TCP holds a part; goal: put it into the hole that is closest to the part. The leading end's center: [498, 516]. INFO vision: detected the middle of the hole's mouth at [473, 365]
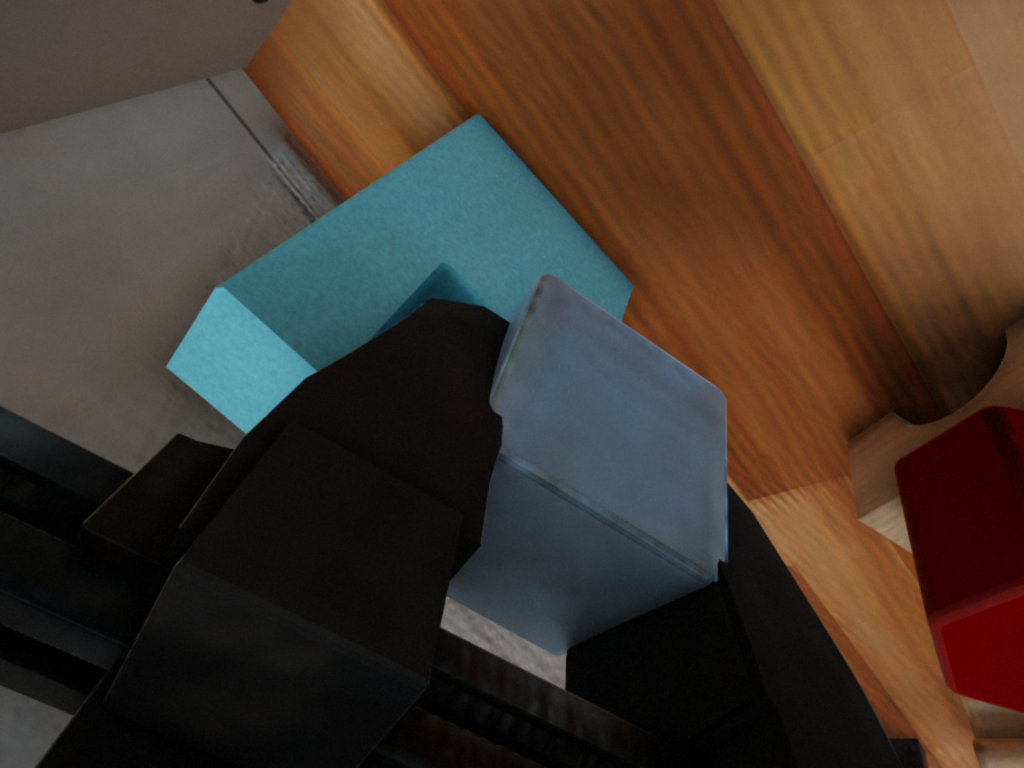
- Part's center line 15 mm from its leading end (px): [555, 469]
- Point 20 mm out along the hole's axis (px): [553, 305]
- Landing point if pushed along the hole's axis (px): [479, 525]
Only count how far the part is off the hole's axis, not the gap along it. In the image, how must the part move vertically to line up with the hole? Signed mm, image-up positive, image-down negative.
+22.1 mm
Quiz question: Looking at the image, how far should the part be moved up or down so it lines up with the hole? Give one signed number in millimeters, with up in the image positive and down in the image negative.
+22.1 mm
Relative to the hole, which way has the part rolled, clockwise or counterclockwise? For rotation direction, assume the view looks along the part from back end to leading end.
Counterclockwise
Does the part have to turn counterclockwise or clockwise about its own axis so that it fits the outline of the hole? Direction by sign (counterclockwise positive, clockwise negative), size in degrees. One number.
-6
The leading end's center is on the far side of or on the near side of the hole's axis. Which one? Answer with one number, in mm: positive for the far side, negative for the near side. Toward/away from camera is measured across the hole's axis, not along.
-18.2
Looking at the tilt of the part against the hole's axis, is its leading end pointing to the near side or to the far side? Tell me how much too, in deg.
Far side, 5°
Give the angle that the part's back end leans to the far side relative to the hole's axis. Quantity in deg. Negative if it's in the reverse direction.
-5
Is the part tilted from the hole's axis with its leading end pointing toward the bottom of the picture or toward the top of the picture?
Down
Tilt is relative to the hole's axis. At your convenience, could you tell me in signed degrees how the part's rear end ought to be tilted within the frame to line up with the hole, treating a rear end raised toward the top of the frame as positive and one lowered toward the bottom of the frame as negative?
-9°
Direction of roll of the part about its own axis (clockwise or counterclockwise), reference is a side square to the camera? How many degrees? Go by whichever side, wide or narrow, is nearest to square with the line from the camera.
Counterclockwise, 27°
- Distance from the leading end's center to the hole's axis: 28.6 mm
